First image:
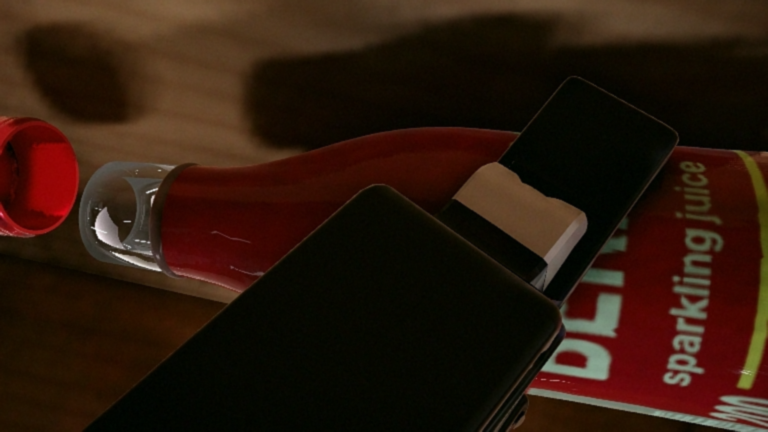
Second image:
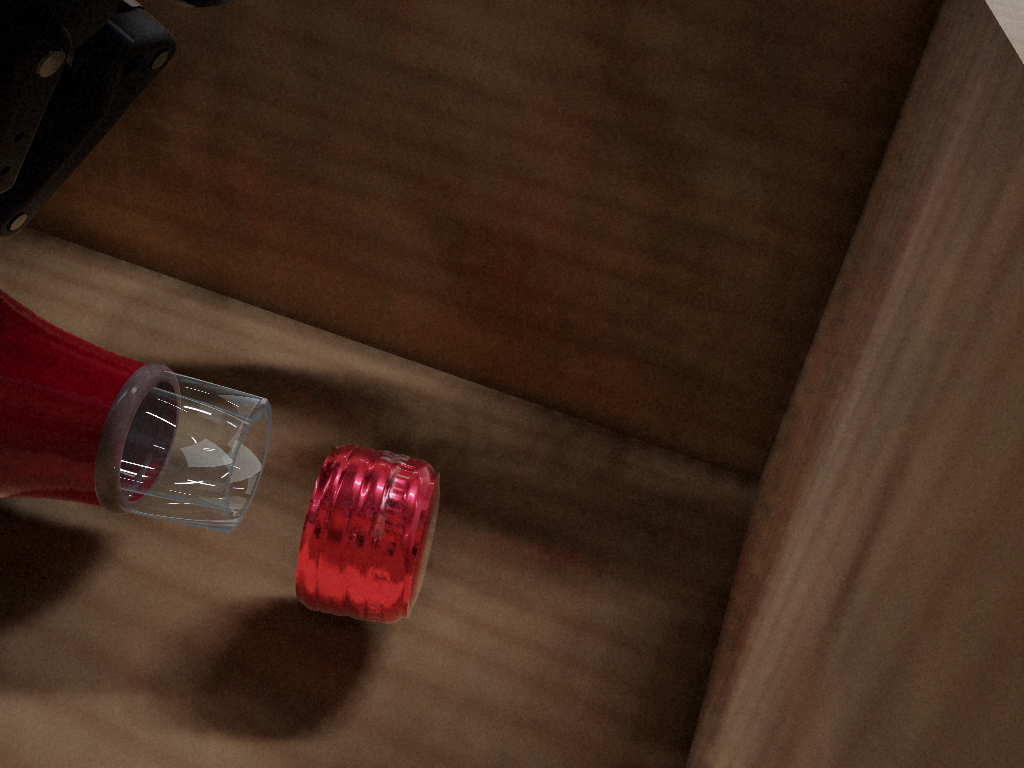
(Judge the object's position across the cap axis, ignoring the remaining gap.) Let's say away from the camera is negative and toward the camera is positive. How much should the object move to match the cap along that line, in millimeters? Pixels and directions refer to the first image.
+6 mm
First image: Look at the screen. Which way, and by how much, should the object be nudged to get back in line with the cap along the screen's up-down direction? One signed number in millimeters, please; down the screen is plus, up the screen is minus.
-7 mm
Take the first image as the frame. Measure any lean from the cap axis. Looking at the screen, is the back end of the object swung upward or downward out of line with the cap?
downward
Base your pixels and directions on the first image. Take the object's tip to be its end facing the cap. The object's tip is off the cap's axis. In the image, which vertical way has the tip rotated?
Up
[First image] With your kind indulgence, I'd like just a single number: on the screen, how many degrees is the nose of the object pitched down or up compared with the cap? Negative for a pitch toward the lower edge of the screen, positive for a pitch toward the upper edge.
+2.4°
